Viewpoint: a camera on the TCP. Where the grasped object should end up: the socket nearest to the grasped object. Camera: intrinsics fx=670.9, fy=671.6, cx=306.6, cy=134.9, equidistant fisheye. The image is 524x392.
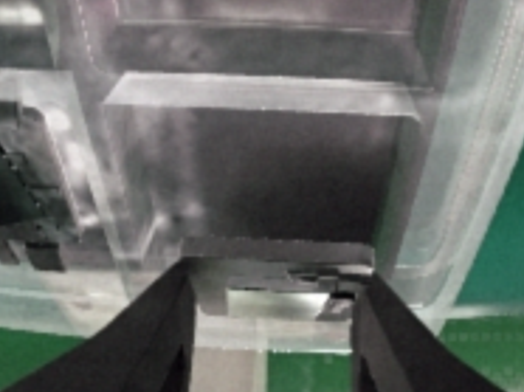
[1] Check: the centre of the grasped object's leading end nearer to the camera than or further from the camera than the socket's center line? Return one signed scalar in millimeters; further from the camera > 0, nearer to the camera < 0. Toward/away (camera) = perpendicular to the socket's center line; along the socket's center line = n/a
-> +1.9

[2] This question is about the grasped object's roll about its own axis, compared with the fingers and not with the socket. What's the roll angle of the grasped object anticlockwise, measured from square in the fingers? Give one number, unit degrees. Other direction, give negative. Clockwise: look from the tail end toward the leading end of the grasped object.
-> +0.9

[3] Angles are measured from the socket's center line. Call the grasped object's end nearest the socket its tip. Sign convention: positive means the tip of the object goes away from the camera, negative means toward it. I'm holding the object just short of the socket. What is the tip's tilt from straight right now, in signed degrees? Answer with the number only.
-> -14.5

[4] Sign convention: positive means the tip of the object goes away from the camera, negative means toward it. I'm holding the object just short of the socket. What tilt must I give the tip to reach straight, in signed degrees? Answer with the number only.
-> 14.5

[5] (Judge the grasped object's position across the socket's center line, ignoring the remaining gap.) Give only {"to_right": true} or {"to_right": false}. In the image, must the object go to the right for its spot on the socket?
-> {"to_right": false}

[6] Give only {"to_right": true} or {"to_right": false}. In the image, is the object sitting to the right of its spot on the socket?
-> {"to_right": true}

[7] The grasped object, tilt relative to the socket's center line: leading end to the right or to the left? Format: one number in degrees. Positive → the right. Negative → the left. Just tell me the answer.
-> +0.4

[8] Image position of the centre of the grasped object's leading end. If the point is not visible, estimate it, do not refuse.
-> x=276, y=276

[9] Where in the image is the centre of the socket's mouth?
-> x=263, y=242

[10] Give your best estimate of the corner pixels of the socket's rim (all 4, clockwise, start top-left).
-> x=104, y=105, x=426, y=119, x=368, y=328, x=157, y=319

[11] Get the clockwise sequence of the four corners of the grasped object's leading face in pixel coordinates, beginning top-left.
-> x=177, y=233, x=376, y=243, x=349, y=306, x=203, y=299

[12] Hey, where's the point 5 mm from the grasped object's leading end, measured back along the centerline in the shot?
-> x=275, y=304

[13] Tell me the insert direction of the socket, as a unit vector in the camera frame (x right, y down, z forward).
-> [0.01, -0.73, 0.68]

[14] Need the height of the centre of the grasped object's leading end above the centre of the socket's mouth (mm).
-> 5.7 mm

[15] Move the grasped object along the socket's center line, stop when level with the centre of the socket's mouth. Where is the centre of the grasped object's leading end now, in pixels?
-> x=277, y=248

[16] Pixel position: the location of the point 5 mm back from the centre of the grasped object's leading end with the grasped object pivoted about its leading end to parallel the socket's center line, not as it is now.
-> x=275, y=302
